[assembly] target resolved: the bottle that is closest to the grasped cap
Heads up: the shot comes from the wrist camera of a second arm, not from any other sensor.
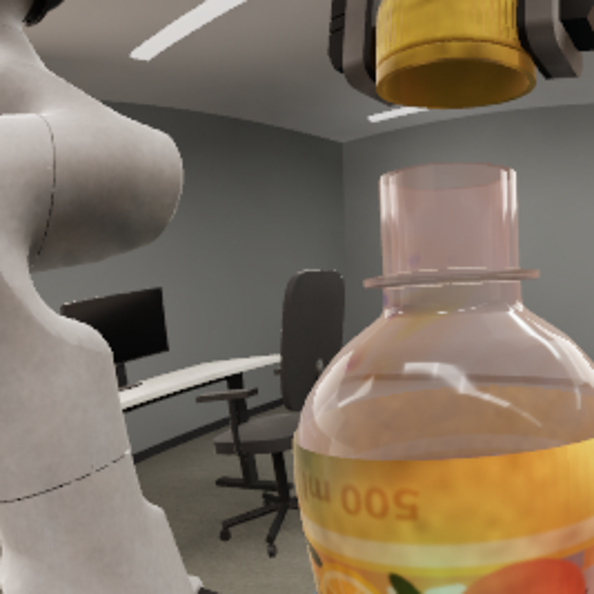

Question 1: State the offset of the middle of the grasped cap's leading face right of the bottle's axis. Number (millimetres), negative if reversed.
2
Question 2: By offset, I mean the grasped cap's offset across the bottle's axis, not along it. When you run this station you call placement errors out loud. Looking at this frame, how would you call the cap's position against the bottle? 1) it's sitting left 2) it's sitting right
2
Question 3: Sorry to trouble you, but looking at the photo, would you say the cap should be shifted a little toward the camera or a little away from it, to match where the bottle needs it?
toward
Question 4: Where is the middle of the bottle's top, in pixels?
x=447, y=176
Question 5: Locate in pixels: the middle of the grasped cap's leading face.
x=456, y=86
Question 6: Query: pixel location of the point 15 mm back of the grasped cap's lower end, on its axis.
x=454, y=25
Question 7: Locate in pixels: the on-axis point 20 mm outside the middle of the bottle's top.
x=445, y=83
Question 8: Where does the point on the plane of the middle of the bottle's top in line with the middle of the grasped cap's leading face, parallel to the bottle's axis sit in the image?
x=457, y=180
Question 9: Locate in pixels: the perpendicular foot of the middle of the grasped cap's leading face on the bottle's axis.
x=445, y=79
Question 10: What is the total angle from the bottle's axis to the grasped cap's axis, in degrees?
1
